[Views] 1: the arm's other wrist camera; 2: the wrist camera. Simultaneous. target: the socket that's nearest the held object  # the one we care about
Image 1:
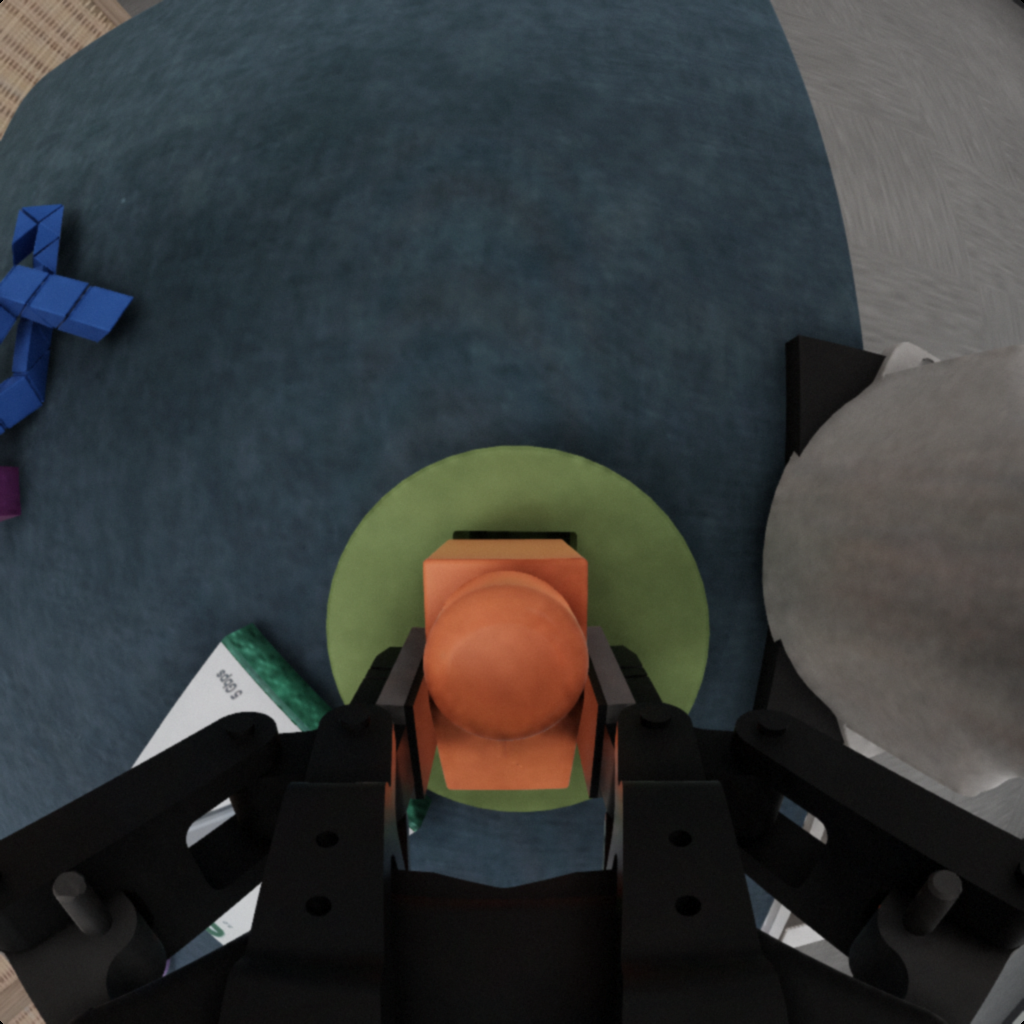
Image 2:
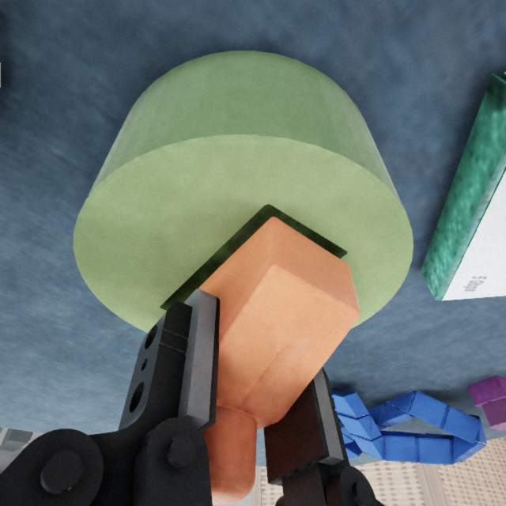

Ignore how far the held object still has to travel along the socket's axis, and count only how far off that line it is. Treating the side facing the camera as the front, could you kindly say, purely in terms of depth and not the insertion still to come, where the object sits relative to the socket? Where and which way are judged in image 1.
Behind it
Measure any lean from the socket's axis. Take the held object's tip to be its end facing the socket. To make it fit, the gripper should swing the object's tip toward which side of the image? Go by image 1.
Right
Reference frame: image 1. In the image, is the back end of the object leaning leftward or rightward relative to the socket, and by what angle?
Rightward, 3°
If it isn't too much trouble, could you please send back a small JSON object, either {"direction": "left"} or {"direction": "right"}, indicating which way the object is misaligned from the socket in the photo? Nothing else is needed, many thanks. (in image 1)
{"direction": "left"}
